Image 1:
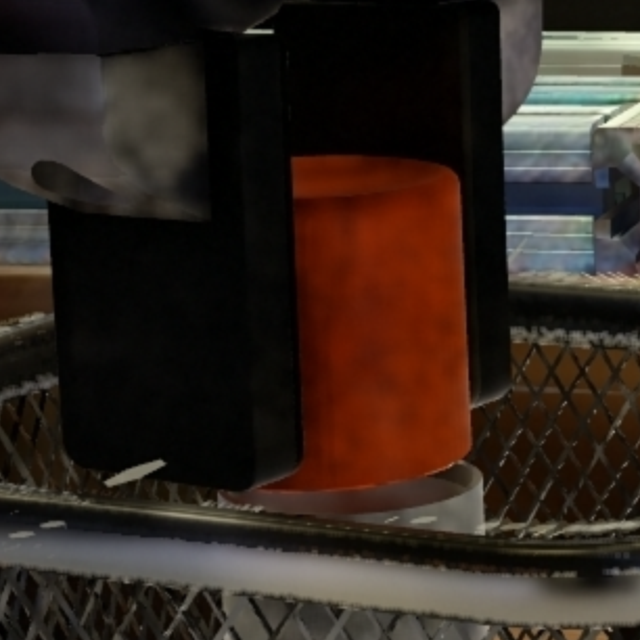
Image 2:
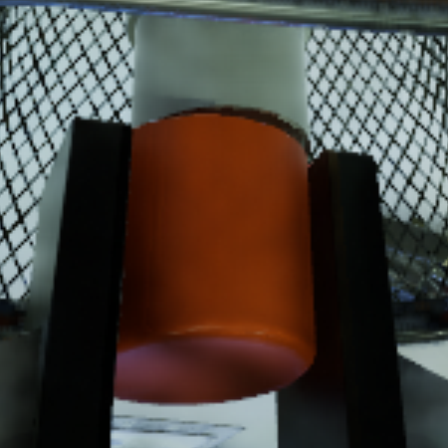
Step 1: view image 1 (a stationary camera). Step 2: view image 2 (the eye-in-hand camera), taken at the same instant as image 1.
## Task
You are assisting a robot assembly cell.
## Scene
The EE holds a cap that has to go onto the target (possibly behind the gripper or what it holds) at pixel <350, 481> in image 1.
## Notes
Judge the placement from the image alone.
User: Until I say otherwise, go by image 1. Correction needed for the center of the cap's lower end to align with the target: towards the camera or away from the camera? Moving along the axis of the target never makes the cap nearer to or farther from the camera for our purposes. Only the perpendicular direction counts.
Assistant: Away
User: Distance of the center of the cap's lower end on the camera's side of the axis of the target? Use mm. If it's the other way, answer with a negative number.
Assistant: 1.6
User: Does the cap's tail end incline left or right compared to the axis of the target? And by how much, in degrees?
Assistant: 0°
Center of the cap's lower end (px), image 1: (318, 453)
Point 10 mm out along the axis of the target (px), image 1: (345, 372)
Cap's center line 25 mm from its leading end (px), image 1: (306, 177)
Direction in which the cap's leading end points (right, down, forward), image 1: [0.03, 0.98, 0.18]
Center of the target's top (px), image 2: (220, 151)
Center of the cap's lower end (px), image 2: (201, 166)
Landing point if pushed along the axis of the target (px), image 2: (201, 145)
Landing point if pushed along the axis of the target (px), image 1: (320, 486)
